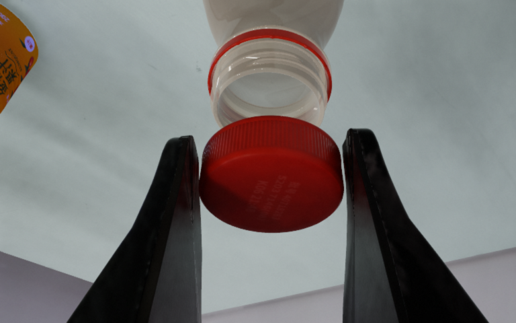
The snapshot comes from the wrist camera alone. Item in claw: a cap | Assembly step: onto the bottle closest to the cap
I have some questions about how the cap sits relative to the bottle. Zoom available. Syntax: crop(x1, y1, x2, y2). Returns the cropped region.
crop(180, 0, 390, 210)
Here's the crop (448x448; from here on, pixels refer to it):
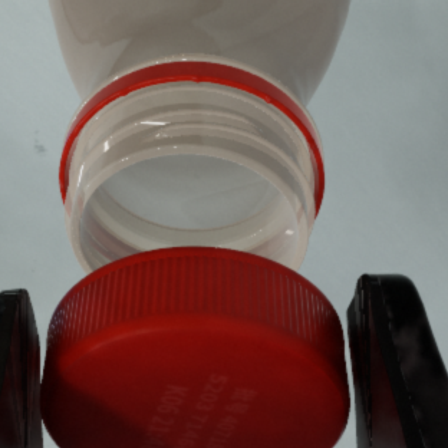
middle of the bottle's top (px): (188, 243)
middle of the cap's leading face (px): (194, 353)
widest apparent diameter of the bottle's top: 239 px
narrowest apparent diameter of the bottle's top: 174 px
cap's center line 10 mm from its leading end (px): (193, 413)
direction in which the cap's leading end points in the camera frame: [0.03, -0.77, 0.64]
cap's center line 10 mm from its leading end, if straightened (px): (192, 414)
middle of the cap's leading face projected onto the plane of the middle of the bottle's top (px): (197, 270)
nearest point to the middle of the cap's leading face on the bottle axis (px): (183, 326)
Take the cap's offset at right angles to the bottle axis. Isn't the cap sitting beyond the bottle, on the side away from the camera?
Yes
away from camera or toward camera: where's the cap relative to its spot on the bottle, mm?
away from camera, 6 mm
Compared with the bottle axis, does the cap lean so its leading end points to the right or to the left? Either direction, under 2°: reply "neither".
neither
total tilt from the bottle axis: 2°
